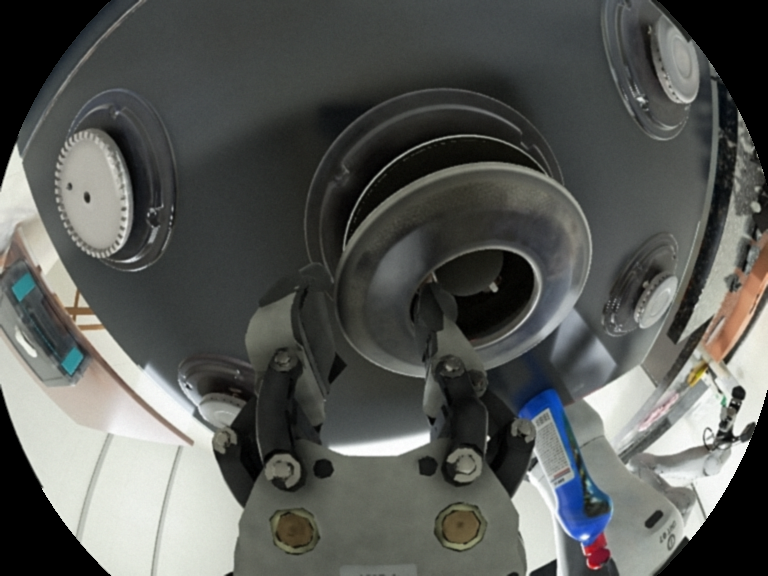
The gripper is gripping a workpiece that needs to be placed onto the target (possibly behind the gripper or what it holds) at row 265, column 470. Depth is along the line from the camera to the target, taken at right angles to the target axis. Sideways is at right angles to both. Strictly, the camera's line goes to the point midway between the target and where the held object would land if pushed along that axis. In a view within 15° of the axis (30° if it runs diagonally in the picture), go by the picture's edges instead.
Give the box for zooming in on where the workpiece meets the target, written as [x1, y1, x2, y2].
[250, 50, 650, 450]
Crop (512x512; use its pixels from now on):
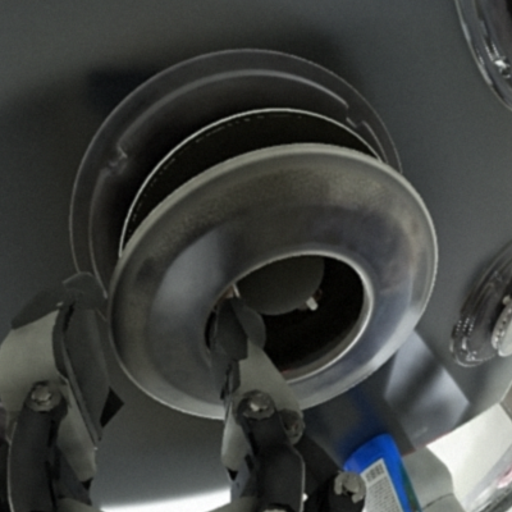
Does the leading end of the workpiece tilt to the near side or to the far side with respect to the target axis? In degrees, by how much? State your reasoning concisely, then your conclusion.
Leading end at [287, 321]
10 mm back along its center line: [295, 339]
If it were straight, that would be at [296, 337]
The difference has a component of 1.4 px to the far side
At about 1.86 px/mm, that's 1.4 / 1.86 = 0.8 mm
Its rear end leans asin(0.8 / 10) = 5° that way, so its leading end points to the near side
Answer: near side, 5°
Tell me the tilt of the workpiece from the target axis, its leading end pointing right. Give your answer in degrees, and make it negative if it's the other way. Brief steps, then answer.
Leading end at [287, 321]
10 mm back along its center line: [295, 339]
If it were straight, that would be at [296, 337]
The difference has a component of 2.4 px left
At about 2.71 px/mm, that's 2.4 / 2.71 = 0.9 mm
Its rear end leans asin(0.9 / 10) = 5° that way, so its leading end points right
Answer: 5
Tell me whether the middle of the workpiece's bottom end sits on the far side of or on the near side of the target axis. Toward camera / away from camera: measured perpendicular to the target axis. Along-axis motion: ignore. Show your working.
Leading end at [287, 321], target at [282, 276]
Gap along the axis ≈ 20.3 mm
Pushed straight on, it lands at [271, 292]
Its miss has a component of 8.3 px to the far side
Scale that way ≈ 1.86 px/mm
Offset = 8.3 / 1.86 = 4.5 mm
Answer: far side
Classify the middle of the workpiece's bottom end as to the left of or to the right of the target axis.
left
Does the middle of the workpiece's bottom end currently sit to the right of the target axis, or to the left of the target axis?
left
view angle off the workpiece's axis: 48°
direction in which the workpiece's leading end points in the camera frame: [-0.05, -0.65, 0.76]
